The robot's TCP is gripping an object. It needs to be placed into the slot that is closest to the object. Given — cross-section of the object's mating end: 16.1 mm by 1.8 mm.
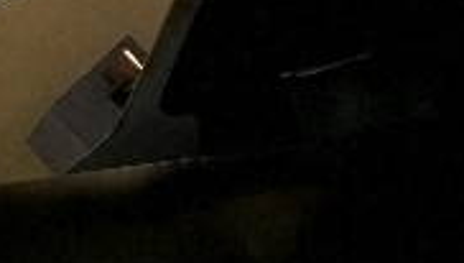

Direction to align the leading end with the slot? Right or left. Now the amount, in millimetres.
right, 4.7 mm
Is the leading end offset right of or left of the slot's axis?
left
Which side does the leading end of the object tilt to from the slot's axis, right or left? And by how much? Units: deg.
Can't tell exactly from this view: somewhere between 7 degrees left and 27 degrees right. A closer look or another angle would help.
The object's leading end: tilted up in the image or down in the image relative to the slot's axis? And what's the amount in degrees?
Hard to tell from this view: probably between 16 degrees up and 18 degrees down. I'd look again from closer, or from another side.
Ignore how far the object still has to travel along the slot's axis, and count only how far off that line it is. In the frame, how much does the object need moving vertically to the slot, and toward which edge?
3.6 mm, toward the bottom edge
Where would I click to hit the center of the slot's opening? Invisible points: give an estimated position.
(147, 118)
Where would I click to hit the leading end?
(126, 99)
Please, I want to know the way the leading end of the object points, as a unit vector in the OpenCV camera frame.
[-0.12, 0.18, 0.98]
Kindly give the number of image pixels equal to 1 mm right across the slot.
4.7
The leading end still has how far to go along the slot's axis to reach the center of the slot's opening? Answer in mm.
Can't tell exactly from nearly end-on: probably 0 to 20 mm. A look from the side would settle it.
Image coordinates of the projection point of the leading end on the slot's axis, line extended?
(148, 117)
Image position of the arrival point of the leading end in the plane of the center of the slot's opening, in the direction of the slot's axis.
(124, 101)
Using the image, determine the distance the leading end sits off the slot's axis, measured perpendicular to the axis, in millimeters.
5.9 mm
